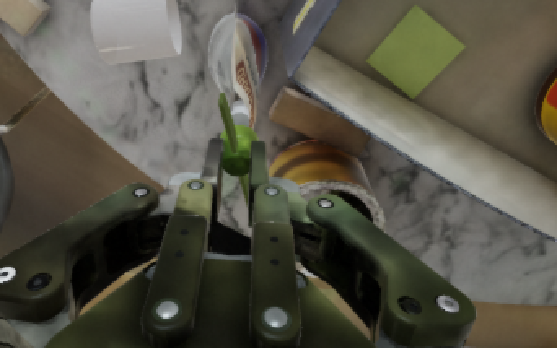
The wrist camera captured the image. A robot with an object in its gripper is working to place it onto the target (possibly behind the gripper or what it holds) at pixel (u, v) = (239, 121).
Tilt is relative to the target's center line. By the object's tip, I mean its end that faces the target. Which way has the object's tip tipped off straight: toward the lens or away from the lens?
Toward the lens, by 10.6°.
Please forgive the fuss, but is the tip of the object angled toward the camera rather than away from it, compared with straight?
Yes
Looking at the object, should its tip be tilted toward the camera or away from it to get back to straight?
away
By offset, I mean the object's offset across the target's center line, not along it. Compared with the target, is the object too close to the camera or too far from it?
Too far
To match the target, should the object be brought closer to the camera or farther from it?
Closer
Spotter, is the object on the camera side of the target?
No
